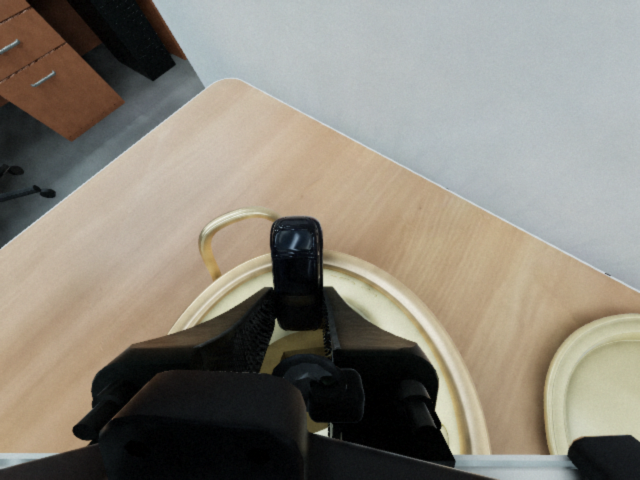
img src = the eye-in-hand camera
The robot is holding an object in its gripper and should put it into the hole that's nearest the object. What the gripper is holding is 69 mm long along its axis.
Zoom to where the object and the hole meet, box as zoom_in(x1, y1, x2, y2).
zoom_in(190, 190, 400, 400)
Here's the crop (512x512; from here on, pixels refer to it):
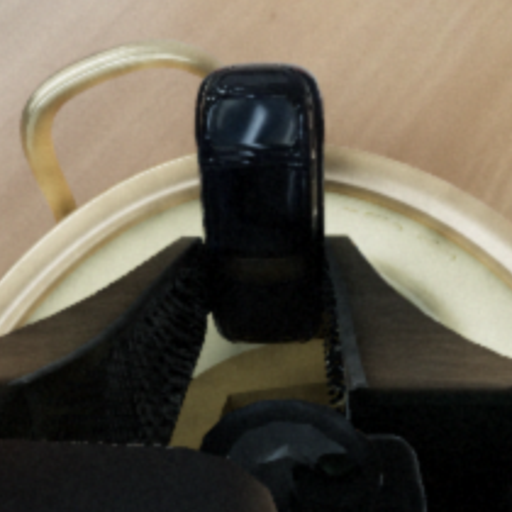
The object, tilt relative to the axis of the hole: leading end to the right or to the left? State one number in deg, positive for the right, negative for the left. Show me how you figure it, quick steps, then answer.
Leading end at [270, 338]
50 mm back along its center line: [262, 145]
If it were straight, that would be at [239, 140]
The difference has a component of 21.2 px to the right
At about 4.34 px/mm, that's 21.2 / 4.34 = 4.9 mm
Its tail end leans asin(4.9 / 50) = 6° that way, so its leading end points to the left
Final answer: -6
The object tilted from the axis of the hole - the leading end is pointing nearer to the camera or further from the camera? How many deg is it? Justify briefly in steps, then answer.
If it were straight, the object would be seen about 63° from end-on
It's seen about 52° from end-on
Its tail end leans 63 - 52 = 11° nearer to the camera, so its leading end points further from the camera
Final answer: further, 11 degrees
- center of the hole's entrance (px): [278, 405]
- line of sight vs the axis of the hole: 57 degrees
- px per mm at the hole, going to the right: 4.0
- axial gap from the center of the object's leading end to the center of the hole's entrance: 17.8 mm
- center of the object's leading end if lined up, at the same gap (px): [267, 338]
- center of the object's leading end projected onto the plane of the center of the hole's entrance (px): [281, 405]
